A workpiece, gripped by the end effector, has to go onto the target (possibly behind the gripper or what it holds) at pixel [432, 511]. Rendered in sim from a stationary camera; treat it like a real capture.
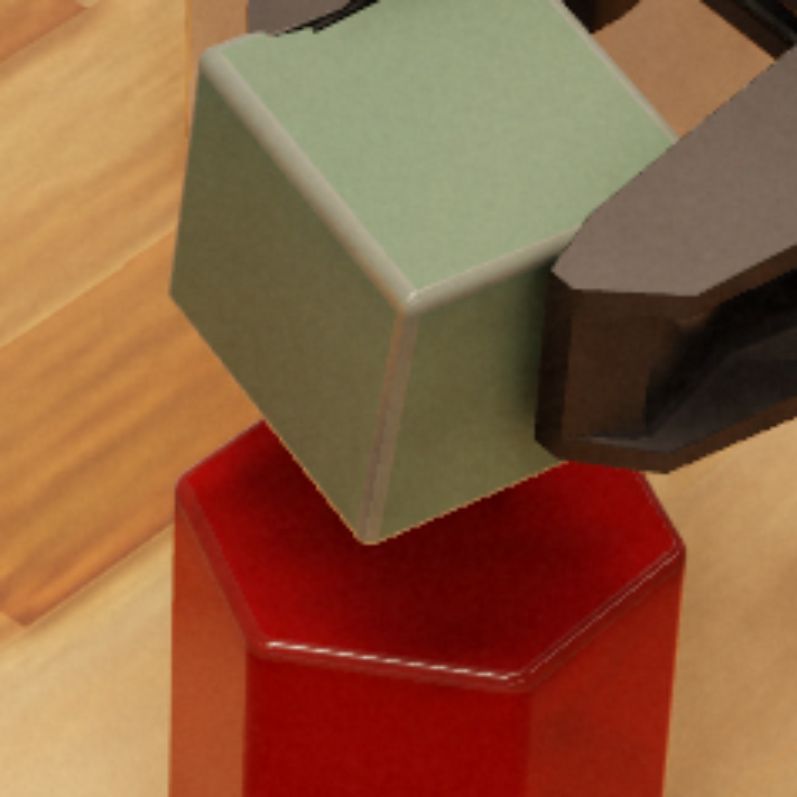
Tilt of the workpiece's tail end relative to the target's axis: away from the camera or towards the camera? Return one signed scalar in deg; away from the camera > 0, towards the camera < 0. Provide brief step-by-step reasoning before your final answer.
Bottom at [412, 361]
20 mm back along its center line: [448, 190]
If it were straight, that would be at [422, 161]
The difference has a component of 24.3 px towards the camera
At about 8.01 px/mm, that's 24.3 / 8.01 = 3.0 mm
Its tail end leans asin(3.0 / 20) = 9° that way, so its bottom points away from the camera
So: -9
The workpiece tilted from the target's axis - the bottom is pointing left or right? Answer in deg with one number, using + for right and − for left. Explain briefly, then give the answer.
Bottom at [412, 361]
20 mm back along its center line: [448, 190]
If it were straight, that would be at [422, 161]
The difference has a component of 27.3 px right
At about 13.05 px/mm, that's 27.3 / 13.05 = 2.1 mm
Its tail end leans asin(2.1 / 20) = 6° that way, so its bottom points left
So: -6
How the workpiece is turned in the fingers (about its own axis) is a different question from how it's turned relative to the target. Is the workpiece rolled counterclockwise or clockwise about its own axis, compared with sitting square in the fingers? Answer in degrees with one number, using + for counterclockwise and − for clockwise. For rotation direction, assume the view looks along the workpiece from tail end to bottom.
-10
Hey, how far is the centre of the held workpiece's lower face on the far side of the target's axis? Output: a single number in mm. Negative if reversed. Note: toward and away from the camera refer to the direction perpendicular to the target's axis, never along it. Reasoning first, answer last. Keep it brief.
Bottom at [412, 361], target at [432, 511]
Gap along the axis ≈ 18.2 mm
Pushed straight on, it lands at [404, 532]
Its miss has a component of 22.7 px towards the camera
Scale that way ≈ 8.12 px/mm
Offset = 22.7 / 8.12 = 2.8 mm
So: -2.8
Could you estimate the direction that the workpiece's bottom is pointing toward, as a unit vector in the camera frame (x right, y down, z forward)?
[-0.14, 0.64, 0.75]
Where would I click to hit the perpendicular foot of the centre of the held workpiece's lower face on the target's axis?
[440, 340]
